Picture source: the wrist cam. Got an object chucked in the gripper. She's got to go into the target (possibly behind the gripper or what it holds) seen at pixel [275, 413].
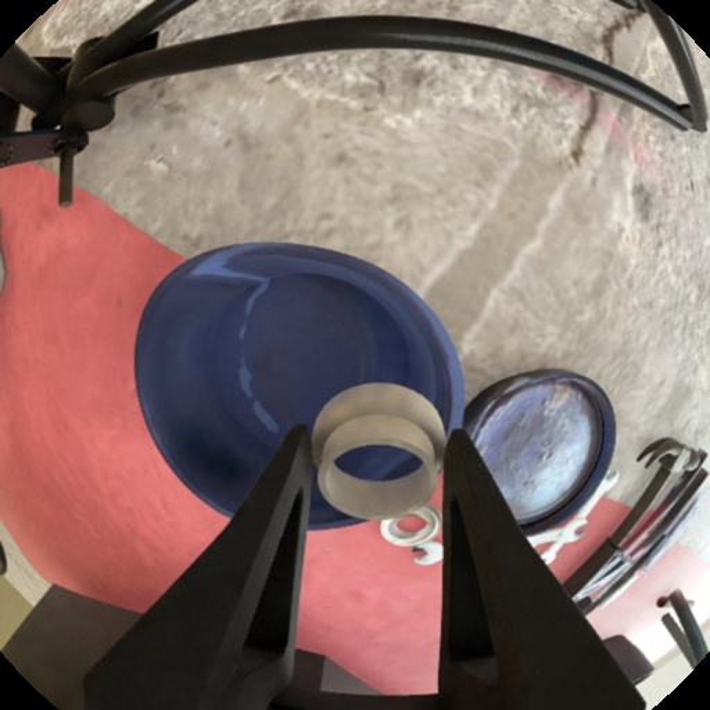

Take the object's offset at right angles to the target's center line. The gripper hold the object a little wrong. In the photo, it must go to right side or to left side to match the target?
Left side
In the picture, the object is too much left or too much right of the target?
Too much right
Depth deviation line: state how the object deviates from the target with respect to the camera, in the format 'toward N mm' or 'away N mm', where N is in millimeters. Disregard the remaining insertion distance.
toward 19.6 mm
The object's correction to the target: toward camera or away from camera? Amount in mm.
Away from camera, 19.6 mm.
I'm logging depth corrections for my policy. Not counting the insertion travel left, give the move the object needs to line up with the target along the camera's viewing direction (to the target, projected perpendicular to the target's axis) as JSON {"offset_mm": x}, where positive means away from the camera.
{"offset_mm": 19.6}
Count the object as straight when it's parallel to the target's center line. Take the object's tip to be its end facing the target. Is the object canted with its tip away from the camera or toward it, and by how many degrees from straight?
Tip toward the camera, 7°
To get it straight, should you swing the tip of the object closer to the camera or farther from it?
farther
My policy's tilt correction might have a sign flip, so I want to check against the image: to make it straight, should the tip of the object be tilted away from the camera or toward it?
The tip should be tilted away from the camera.
